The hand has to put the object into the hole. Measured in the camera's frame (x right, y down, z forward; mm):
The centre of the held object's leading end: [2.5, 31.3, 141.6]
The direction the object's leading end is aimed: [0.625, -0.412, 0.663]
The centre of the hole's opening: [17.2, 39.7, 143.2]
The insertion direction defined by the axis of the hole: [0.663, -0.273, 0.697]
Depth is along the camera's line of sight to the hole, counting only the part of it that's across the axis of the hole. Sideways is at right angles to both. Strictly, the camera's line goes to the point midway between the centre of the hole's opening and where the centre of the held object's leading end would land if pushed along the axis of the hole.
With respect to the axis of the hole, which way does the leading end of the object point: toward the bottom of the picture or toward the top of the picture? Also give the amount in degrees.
7° up
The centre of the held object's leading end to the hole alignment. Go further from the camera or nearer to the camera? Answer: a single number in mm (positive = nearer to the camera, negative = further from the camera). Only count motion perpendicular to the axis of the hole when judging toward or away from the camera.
+1.3
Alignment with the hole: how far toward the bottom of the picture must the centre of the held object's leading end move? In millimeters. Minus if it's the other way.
+14.7
